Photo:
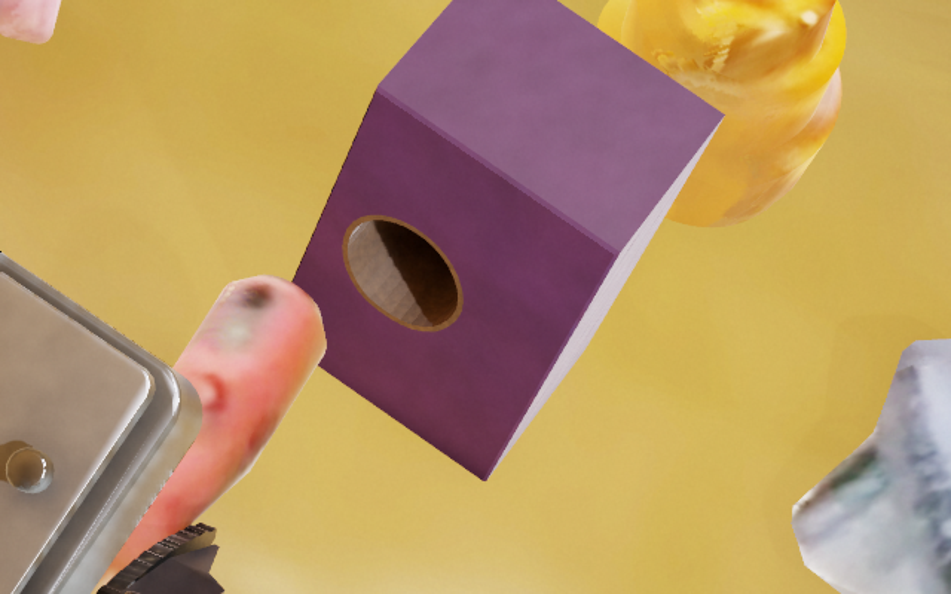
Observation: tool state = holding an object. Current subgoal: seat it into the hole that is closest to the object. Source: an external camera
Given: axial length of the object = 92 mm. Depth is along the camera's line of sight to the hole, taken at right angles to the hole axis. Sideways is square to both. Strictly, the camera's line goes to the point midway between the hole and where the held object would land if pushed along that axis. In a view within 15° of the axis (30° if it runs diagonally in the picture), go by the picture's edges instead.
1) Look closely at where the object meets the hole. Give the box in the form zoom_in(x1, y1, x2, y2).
zoom_in(0, 4, 590, 594)
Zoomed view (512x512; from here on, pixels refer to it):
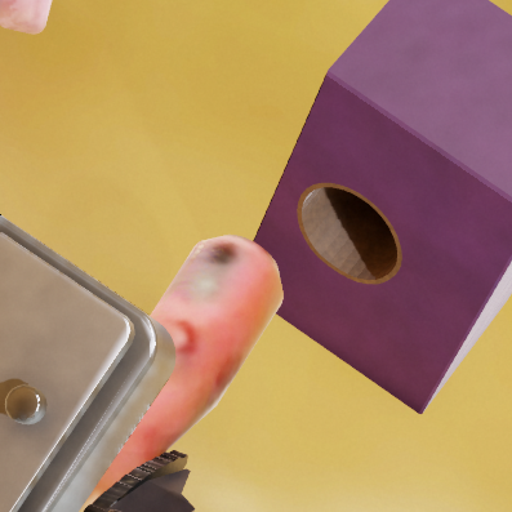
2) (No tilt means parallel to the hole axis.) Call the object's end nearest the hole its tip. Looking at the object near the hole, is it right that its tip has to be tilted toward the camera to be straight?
No
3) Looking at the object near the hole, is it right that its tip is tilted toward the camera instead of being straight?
Yes
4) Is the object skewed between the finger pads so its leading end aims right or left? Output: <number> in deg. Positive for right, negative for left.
-1.6
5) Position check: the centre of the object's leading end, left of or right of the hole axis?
left
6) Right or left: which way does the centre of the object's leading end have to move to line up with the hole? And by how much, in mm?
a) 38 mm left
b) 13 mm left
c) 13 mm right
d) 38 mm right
c
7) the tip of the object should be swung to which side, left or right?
right
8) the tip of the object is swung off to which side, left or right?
left
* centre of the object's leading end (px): [249, 258]
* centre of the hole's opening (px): [349, 234]
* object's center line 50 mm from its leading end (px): [127, 442]
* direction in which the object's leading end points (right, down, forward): [0.46, -0.74, 0.49]
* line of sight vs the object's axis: 62.9 degrees
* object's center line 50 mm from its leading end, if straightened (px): [114, 416]
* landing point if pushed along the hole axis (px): [292, 208]
